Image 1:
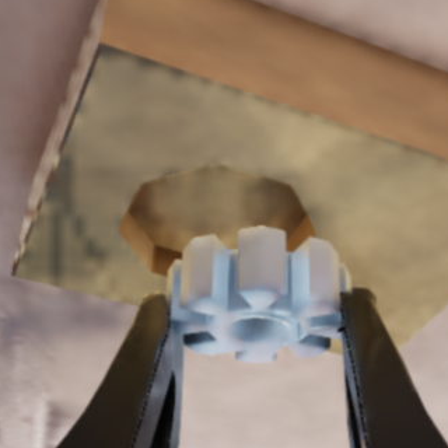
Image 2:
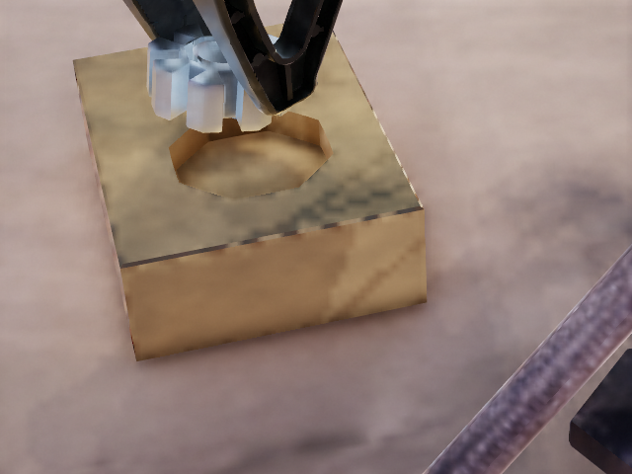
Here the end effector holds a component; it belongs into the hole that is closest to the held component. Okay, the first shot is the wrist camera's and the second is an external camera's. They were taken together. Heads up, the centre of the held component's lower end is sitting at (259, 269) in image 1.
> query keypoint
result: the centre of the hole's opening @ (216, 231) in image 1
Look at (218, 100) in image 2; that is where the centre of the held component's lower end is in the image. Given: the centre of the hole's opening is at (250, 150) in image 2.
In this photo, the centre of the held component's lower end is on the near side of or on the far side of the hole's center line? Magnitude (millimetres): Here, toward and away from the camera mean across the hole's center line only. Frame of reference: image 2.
Far side, 5.8 mm

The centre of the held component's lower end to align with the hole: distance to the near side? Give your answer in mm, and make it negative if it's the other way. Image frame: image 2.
5.8

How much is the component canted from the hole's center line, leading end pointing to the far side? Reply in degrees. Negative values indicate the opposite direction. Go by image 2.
-4

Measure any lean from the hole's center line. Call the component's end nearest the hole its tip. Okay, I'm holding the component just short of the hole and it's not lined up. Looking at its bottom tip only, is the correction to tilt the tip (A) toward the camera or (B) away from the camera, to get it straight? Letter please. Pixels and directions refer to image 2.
B

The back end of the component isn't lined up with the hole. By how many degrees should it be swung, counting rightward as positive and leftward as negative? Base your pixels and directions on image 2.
-9°

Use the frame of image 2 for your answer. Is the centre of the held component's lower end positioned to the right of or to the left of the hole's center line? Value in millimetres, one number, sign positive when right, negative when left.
-5.8

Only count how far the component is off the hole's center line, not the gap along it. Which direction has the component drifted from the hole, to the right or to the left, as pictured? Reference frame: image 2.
It has drifted to the left.

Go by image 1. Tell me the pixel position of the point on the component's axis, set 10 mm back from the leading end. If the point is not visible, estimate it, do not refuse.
(258, 320)

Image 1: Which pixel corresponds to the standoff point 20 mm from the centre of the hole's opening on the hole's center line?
(214, 320)

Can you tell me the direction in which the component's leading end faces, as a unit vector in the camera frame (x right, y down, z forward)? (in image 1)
[0.02, -0.85, 0.52]

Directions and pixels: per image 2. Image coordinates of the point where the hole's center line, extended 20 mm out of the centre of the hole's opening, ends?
(242, 74)

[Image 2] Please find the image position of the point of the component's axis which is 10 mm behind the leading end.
(220, 60)

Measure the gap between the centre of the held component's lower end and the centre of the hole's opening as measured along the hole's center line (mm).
10.4 mm

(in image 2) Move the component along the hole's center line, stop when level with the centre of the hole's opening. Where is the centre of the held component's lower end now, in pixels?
(223, 139)

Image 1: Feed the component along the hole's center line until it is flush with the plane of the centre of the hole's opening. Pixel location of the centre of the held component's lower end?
(258, 225)

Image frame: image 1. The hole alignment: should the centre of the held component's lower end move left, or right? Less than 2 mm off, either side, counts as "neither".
Left

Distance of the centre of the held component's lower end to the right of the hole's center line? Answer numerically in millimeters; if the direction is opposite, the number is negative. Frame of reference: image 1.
7.9
